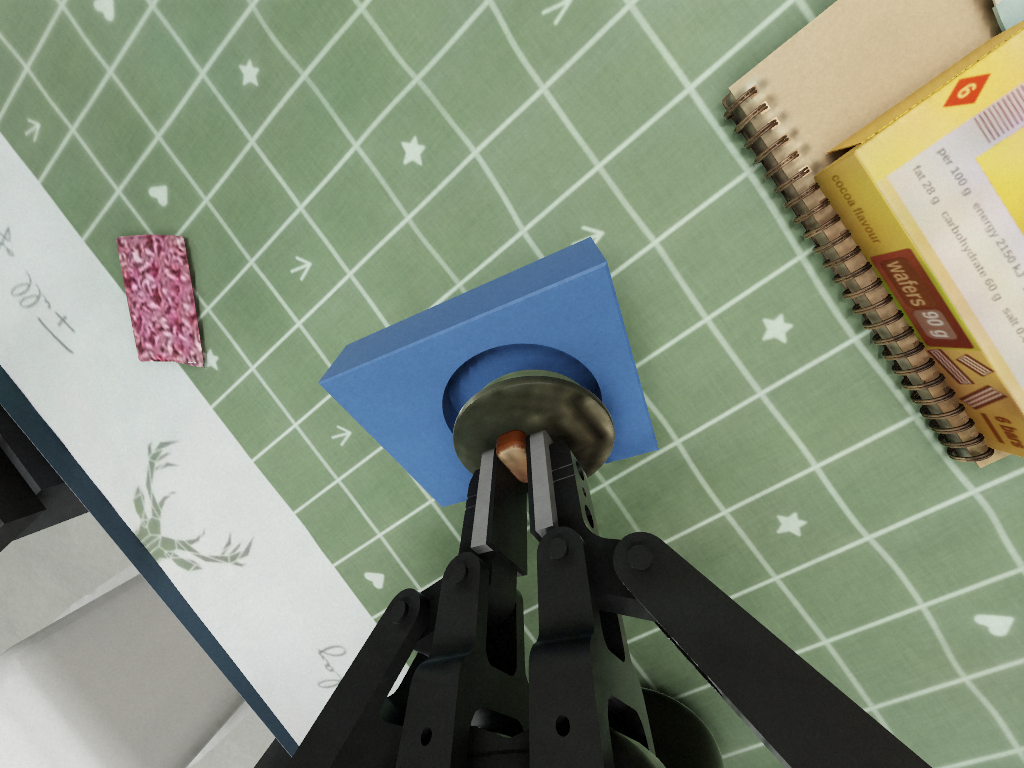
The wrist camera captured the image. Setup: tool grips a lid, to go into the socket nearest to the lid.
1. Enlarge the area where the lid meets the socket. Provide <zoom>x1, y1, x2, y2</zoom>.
<zoom>340, 240, 640, 540</zoom>
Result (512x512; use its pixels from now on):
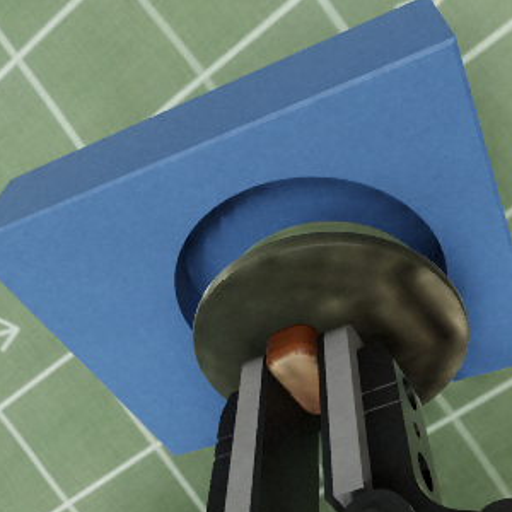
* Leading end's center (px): [327, 305]
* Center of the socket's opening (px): [310, 293]
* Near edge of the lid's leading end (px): [325, 219]
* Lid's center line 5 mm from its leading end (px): [328, 320]
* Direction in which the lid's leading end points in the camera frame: [0.02, -0.61, 0.79]
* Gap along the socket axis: 0.001 m
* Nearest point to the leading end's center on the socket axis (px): [310, 297]
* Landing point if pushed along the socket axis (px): [327, 301]
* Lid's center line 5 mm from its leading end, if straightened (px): [328, 320]
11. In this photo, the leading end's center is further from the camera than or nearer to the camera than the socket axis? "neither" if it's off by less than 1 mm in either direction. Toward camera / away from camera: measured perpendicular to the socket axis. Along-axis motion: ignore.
Further
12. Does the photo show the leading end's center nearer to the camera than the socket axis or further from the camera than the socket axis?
Further
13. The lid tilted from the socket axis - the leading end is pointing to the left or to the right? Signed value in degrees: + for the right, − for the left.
0.5
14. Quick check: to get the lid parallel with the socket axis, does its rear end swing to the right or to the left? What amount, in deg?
Right, 0.5 degrees
